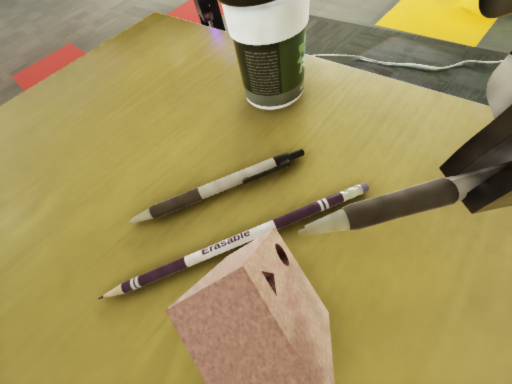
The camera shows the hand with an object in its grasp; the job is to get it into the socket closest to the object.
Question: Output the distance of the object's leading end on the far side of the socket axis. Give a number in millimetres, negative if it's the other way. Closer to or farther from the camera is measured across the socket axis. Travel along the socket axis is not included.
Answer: 4.3

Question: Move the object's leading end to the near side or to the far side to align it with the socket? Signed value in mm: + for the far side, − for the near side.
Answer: -4.3

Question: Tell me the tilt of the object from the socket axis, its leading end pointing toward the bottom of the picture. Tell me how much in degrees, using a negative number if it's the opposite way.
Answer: -13.2

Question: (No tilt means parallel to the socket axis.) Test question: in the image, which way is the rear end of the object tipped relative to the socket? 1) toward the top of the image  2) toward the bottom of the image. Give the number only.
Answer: 2

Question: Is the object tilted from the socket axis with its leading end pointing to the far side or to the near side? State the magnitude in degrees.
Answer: near side, 13.0°

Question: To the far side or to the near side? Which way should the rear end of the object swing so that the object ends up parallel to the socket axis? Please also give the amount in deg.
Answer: near side, 13.0°

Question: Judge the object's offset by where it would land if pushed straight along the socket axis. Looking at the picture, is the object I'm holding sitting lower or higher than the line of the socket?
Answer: higher

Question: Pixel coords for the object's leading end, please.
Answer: (298, 232)

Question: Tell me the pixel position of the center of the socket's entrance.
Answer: (282, 254)

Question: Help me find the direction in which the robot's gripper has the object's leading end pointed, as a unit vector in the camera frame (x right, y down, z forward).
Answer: [-0.95, 0.29, 0.10]

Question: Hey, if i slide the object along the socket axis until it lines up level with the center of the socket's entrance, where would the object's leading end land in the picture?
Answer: (279, 243)

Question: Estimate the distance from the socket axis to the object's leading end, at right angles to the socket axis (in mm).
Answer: 6.0 mm
